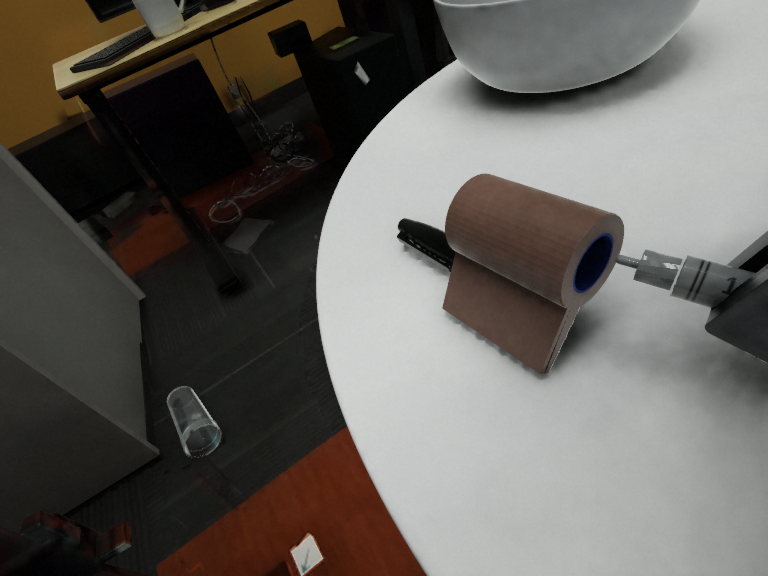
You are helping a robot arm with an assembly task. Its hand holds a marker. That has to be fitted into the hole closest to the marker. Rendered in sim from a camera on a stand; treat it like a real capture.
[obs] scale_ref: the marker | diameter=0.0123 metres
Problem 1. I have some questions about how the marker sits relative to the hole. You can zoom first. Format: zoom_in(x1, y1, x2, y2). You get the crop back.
zoom_in(480, 150, 730, 400)
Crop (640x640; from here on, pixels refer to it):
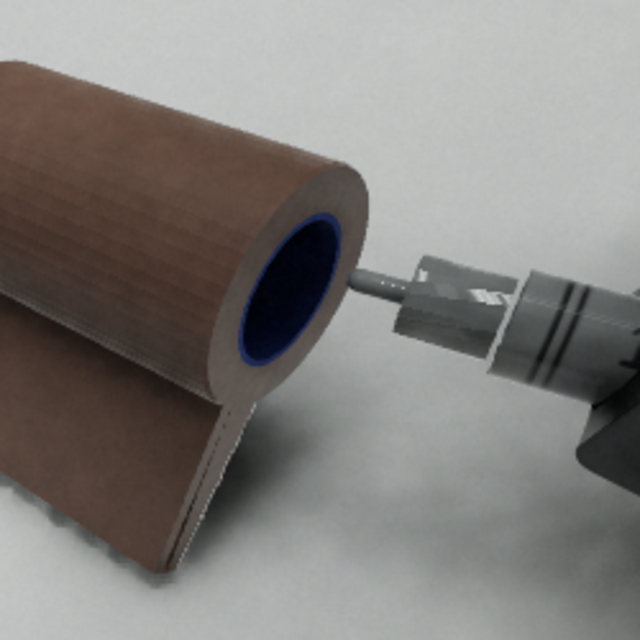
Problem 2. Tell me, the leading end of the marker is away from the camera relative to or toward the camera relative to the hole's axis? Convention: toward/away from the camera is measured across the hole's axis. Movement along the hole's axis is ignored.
Away
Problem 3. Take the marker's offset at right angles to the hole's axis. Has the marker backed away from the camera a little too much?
Yes
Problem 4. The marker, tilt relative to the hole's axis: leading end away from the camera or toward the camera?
Toward
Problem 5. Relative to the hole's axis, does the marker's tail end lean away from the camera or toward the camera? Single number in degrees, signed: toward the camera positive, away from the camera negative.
-14
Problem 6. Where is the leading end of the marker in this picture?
(346,277)
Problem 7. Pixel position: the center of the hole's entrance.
(290,291)
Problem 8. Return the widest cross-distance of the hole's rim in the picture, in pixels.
156 px
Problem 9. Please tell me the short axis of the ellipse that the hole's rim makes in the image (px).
62 px
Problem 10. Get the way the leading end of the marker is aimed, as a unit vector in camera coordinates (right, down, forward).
[-0.79, -0.34, 0.52]
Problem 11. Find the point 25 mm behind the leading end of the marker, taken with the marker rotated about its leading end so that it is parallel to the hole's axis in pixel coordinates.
(582,369)
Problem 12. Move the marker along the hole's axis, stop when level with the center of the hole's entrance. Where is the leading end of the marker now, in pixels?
(315,264)
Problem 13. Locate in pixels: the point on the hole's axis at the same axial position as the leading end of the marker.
(322,304)
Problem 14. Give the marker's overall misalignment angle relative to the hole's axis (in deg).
16 degrees
